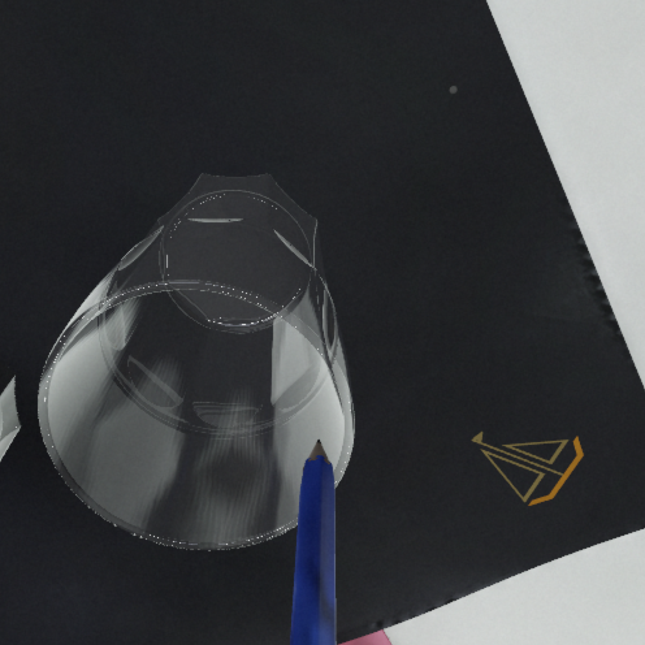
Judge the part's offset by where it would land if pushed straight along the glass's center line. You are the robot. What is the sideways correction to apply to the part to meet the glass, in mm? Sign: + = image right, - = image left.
-30 mm
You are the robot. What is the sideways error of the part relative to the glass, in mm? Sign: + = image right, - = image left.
+30 mm
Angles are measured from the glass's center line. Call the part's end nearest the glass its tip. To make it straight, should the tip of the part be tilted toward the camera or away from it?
The tip should be tilted 7.1° toward the camera.
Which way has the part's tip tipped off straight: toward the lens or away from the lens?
Away from the lens, by 7.1°.
